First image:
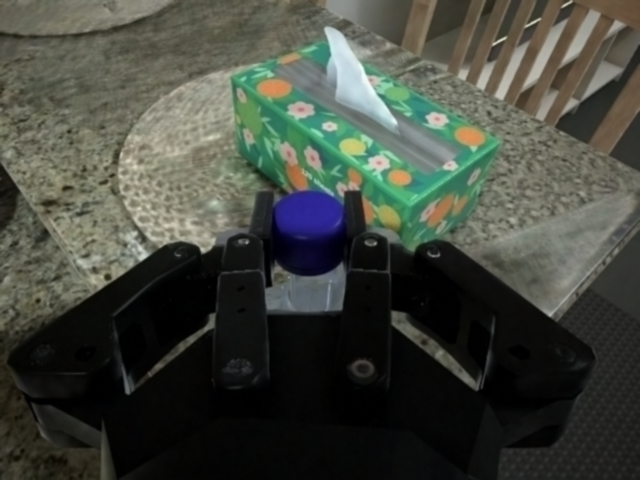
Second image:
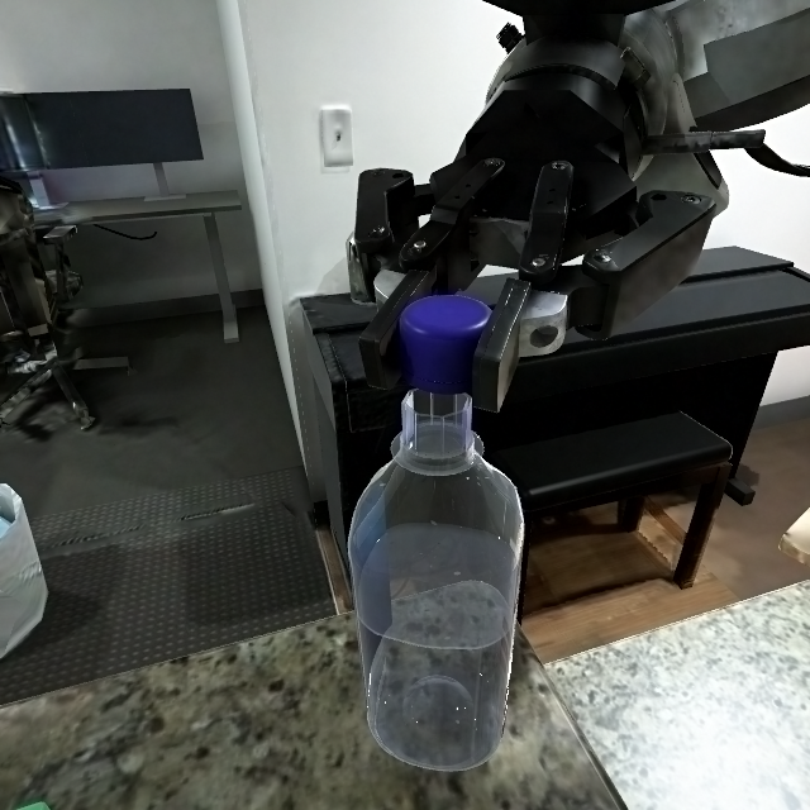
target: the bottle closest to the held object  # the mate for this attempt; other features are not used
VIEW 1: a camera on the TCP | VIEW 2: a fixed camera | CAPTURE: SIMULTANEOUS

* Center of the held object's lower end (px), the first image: (309, 249)
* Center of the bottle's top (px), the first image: (317, 271)
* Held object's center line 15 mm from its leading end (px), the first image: (308, 221)
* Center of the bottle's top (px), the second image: (437, 399)
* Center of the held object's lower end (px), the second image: (446, 369)
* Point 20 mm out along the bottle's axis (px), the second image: (437, 345)
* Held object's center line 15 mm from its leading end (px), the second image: (447, 327)
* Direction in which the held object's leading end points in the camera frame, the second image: [0.02, 0.82, 0.58]
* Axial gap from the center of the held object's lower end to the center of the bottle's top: 13 mm
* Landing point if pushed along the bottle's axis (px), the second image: (445, 403)
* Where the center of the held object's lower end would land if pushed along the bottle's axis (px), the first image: (308, 268)

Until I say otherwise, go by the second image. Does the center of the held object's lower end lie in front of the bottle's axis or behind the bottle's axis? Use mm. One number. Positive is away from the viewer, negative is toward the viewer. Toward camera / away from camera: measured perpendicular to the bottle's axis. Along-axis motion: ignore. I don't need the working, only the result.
-3

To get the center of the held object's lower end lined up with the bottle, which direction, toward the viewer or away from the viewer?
Away

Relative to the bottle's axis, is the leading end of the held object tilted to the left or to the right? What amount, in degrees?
1 degree left

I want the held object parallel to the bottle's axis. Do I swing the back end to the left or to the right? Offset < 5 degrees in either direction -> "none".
none

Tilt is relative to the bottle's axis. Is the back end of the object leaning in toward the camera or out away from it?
toward

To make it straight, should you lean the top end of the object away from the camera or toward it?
away

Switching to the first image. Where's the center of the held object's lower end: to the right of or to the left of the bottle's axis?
Left
